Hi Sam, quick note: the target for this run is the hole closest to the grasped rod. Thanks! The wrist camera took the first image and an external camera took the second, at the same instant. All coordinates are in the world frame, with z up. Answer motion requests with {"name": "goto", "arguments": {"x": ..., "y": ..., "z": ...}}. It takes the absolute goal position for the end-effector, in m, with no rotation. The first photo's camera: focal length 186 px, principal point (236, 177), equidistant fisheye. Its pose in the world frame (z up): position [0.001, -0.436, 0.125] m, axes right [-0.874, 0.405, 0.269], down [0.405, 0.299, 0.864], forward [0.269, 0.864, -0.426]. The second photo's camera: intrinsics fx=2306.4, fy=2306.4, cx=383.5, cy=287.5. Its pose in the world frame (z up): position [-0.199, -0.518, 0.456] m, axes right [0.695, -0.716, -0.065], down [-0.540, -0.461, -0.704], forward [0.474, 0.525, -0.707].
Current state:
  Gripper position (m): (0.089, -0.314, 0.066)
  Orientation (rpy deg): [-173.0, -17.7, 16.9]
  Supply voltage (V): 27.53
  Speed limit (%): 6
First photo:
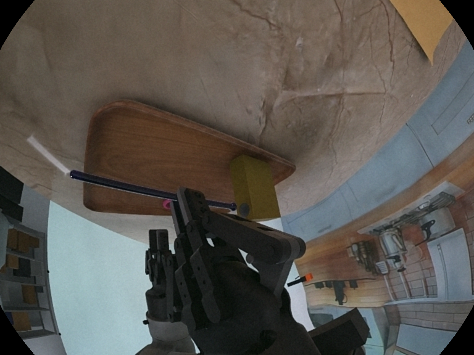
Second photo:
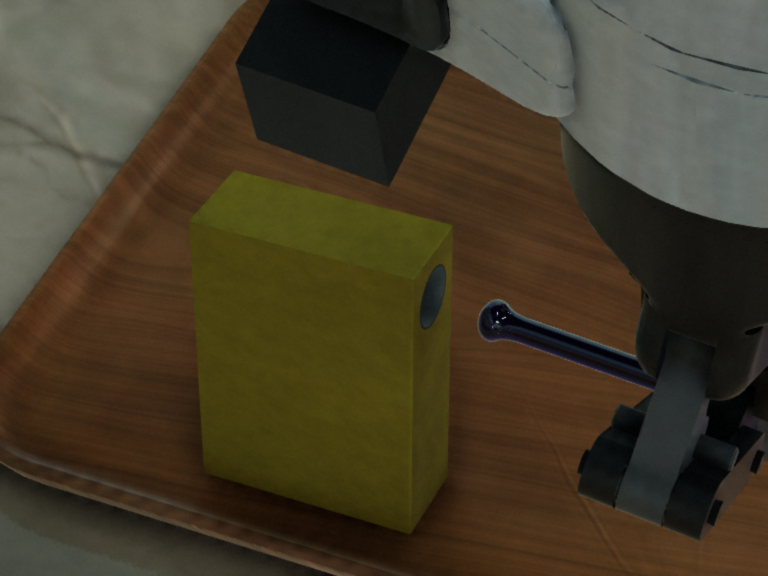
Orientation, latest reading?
[-173.0, -17.7, 16.9]
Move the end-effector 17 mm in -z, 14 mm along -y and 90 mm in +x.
{"name": "goto", "arguments": {"x": 0.179, "y": -0.328, "z": 0.049}}
